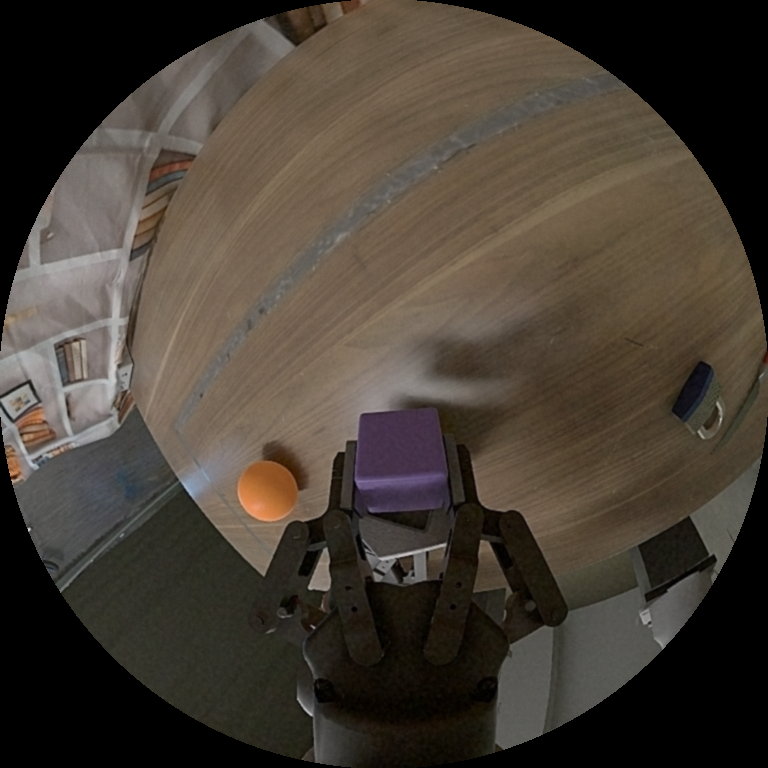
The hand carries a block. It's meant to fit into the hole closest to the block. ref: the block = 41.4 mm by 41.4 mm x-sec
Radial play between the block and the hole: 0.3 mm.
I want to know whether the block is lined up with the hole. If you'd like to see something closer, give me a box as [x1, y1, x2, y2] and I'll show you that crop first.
[330, 380, 500, 550]
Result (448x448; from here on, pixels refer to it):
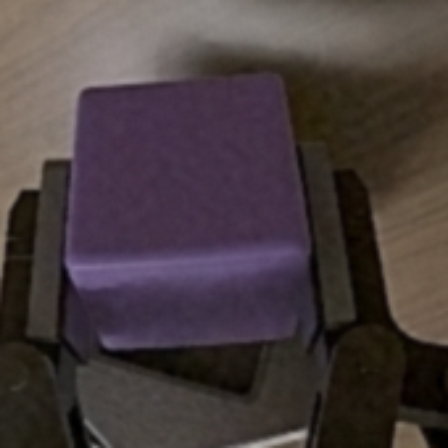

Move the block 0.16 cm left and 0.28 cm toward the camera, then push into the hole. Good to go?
No. Swing the block's back end 2.0 degrees right and 7.4 degrees toward the camera, pivoting on its leading end. Twist it 19.6 degrees clockwise, as seen from its back end. Then make that move, and guide it straight in.

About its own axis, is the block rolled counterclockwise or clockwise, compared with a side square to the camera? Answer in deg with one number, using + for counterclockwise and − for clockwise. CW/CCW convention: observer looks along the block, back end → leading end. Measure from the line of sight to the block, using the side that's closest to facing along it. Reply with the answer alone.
-3.7

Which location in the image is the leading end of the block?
[195, 264]

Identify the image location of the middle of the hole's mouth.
[189, 293]

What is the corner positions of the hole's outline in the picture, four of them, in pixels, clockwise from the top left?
[136, 197], [295, 237], [250, 397], [77, 346]

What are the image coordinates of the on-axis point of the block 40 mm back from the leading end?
[182, 163]

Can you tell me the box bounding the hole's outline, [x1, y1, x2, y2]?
[77, 197, 295, 397]

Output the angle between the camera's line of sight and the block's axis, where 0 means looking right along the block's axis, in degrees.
27.5 degrees

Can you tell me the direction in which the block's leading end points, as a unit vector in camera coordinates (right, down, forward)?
[0.12, 0.74, 0.66]

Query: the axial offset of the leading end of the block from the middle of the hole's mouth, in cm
1.29 cm

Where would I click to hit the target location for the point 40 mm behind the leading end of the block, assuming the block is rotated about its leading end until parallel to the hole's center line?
[192, 187]

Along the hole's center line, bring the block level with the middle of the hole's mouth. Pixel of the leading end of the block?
[196, 282]
